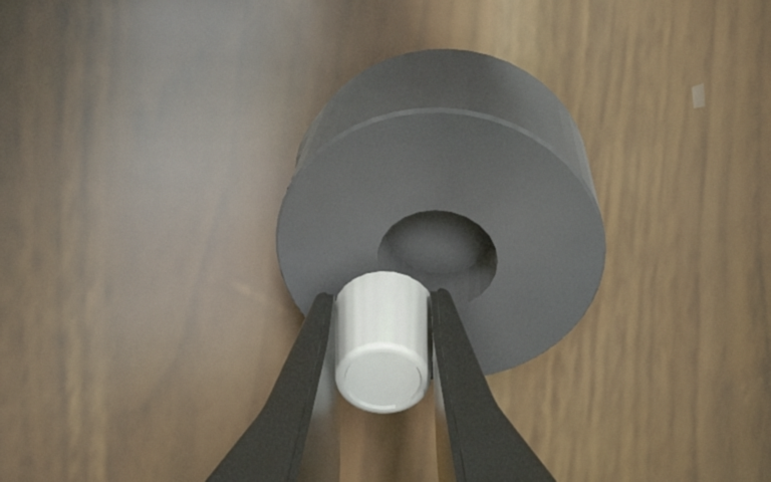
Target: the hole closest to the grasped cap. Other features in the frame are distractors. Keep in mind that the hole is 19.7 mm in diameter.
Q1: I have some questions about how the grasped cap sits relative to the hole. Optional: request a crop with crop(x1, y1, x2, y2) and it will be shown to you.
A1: crop(230, 72, 640, 482)
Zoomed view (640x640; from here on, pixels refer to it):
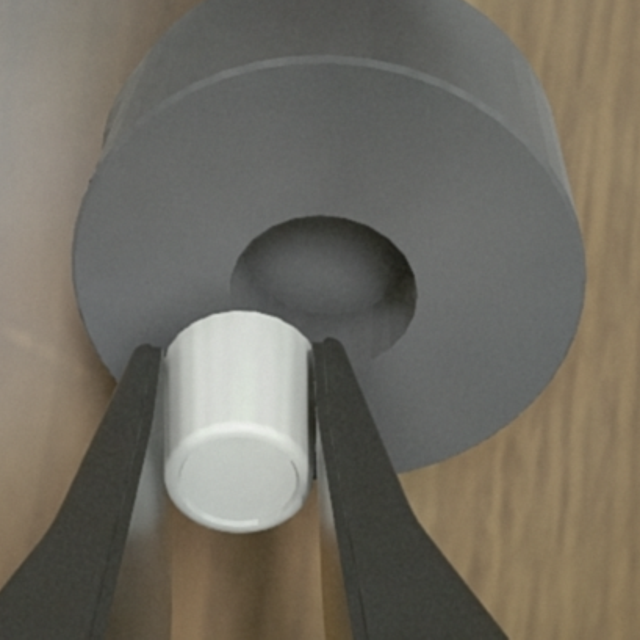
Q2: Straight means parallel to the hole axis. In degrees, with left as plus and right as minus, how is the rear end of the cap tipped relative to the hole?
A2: -5°
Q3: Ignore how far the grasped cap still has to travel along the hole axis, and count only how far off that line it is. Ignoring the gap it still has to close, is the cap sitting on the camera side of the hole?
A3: No
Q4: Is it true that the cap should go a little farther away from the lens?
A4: No
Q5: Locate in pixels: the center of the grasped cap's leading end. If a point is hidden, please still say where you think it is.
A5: (241, 371)
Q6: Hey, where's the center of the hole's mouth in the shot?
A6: (322, 295)
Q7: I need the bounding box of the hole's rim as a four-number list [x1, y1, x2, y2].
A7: [229, 215, 417, 369]
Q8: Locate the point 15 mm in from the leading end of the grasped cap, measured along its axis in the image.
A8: (238, 467)
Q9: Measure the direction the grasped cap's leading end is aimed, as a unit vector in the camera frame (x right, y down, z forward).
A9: [0.01, -0.56, 0.83]
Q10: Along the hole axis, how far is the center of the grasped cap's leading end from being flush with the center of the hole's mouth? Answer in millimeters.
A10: 2.0 mm
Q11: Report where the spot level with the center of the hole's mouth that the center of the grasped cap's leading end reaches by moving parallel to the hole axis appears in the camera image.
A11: (243, 360)
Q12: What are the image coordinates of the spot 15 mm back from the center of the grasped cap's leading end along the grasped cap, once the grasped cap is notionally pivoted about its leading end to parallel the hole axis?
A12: (225, 466)
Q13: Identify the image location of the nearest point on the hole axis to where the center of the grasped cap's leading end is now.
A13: (321, 306)
